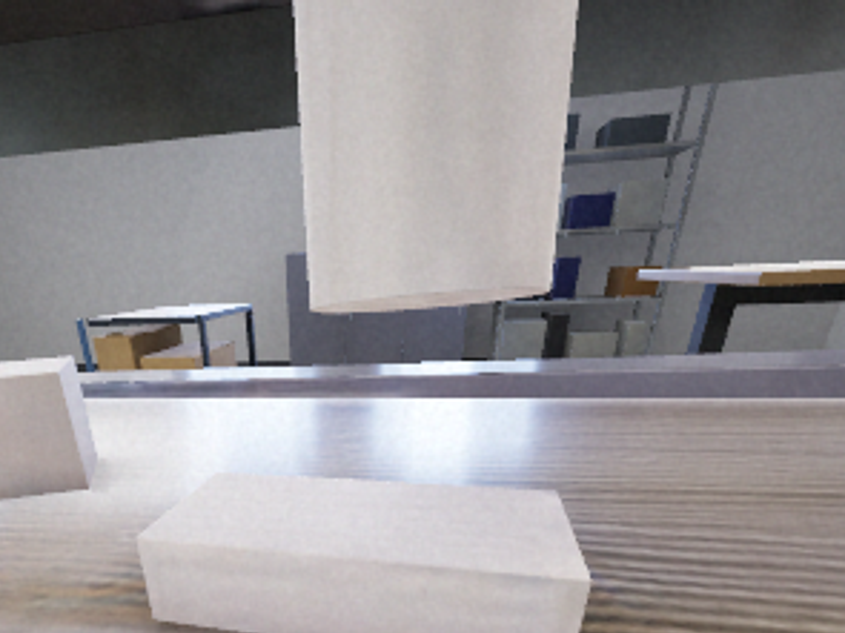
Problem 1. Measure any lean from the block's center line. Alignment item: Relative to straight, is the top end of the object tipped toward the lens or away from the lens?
The top end is tipped 6° away from the lens.
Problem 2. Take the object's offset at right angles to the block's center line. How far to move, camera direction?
2.1 mm toward the camera.
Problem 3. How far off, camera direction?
2.1 mm too far from the camera.
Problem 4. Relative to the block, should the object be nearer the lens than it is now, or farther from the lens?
Nearer
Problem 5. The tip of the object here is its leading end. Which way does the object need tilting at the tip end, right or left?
Left
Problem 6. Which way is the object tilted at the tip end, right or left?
Right
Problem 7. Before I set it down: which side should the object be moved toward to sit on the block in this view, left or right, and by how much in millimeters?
Left, 8.4 millimeters
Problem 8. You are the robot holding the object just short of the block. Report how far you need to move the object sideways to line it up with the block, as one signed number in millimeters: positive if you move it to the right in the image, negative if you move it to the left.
-8.4 mm
